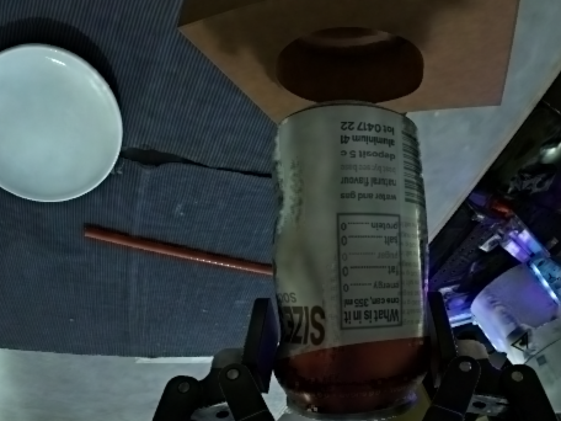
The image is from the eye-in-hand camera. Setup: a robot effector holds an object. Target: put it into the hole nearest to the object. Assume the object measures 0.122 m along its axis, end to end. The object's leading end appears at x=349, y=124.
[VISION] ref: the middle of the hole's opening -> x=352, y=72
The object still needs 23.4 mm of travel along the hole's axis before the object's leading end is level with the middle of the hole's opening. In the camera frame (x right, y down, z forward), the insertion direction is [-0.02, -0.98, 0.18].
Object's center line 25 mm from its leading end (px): x=350, y=177
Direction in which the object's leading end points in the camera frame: [-0.02, -0.99, 0.15]
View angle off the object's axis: 66 deg
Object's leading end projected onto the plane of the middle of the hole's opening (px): x=349, y=80
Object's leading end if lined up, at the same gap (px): x=352, y=117
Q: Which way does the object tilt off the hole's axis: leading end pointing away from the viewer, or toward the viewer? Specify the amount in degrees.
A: 1 deg toward
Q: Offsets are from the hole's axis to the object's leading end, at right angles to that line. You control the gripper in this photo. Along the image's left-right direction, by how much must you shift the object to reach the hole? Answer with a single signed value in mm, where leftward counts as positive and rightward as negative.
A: -1 mm
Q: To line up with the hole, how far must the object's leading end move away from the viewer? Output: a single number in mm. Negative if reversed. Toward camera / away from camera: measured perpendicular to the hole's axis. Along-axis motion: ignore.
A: -7
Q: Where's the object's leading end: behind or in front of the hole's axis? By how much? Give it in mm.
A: 7 mm behind
